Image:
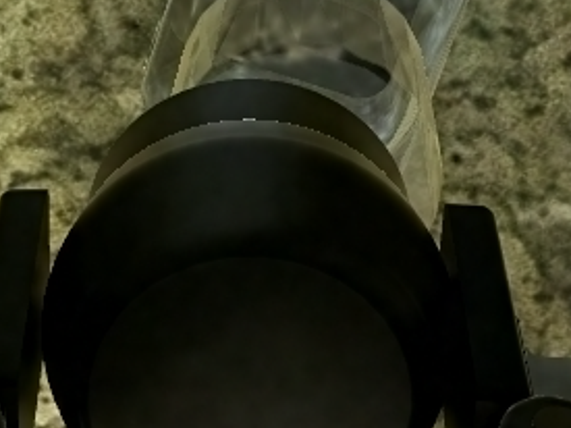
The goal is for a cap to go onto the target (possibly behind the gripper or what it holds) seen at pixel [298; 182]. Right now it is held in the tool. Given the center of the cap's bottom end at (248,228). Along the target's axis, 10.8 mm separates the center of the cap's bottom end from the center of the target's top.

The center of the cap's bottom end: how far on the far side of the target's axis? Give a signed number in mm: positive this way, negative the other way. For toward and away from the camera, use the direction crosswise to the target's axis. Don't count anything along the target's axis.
2.8

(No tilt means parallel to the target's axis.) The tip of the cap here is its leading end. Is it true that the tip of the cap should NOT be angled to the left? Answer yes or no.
yes
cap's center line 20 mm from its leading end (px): (248,301)
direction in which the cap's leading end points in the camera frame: [0.00, -0.27, 0.96]
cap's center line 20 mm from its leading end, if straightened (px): (240,300)
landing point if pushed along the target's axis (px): (252,195)
